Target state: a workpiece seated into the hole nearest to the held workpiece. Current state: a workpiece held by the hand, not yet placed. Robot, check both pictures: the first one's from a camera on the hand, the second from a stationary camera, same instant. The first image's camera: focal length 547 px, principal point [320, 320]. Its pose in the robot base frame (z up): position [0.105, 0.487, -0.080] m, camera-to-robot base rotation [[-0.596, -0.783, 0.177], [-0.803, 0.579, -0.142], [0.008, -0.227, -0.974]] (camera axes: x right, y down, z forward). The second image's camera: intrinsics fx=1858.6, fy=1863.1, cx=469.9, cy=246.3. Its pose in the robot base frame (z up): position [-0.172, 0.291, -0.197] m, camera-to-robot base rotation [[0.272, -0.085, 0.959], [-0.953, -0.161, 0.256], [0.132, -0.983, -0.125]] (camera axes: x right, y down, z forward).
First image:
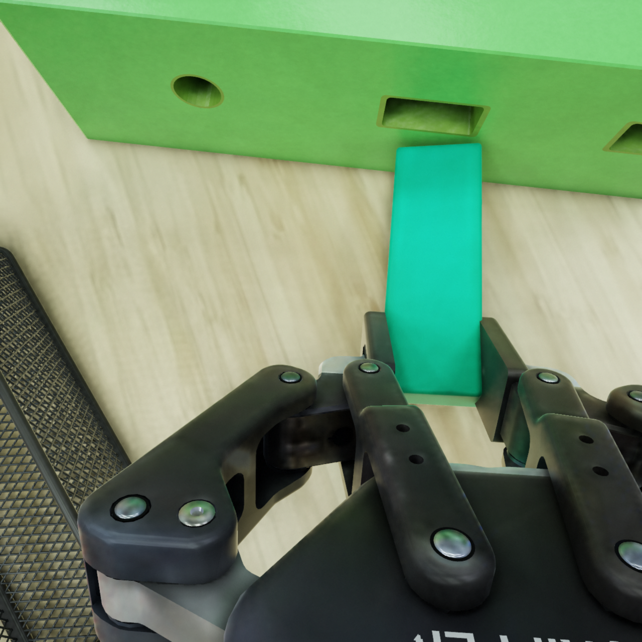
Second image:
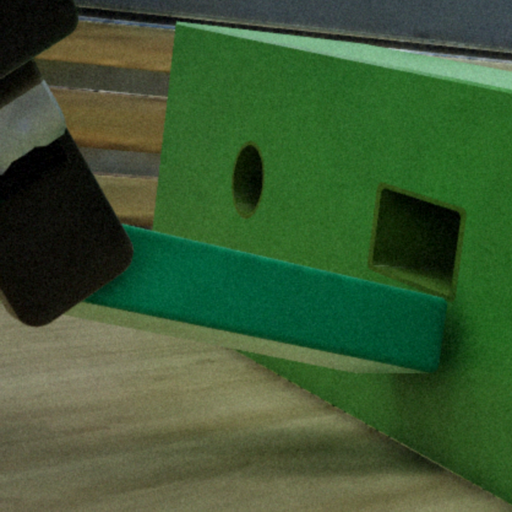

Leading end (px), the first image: [438, 156]
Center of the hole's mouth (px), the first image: [430, 116]
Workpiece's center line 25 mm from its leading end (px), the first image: [436, 215]
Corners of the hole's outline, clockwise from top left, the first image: [387, 97], [485, 107], [471, 135], [381, 125]
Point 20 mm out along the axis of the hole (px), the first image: [426, 171]
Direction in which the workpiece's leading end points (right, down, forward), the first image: [0.11, -0.92, 0.38]
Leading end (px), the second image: [403, 337]
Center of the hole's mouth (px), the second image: [414, 240]
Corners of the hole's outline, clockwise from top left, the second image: [381, 187], [461, 212], [450, 296], [371, 265]
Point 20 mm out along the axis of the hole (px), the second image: [322, 234]
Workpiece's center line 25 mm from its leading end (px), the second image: [288, 313]
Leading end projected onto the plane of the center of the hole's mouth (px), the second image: [419, 338]
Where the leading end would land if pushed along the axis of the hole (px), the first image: [439, 147]

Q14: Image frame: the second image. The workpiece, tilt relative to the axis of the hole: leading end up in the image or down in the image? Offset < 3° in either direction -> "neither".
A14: Down

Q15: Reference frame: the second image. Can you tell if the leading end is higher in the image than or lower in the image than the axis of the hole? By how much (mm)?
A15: 19 mm lower

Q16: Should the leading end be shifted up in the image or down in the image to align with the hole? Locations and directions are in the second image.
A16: Up

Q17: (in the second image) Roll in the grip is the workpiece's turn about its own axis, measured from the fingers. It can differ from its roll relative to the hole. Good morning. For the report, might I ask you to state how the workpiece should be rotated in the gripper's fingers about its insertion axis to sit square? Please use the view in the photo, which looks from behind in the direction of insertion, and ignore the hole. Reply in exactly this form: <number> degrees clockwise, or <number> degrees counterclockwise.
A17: 13 degrees clockwise

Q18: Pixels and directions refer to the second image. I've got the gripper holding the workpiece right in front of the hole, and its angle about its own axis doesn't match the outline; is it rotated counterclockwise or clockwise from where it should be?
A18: It's rotated 14° counterclockwise from where it should be.

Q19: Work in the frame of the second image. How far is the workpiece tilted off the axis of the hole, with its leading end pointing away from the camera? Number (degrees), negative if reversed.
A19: 2
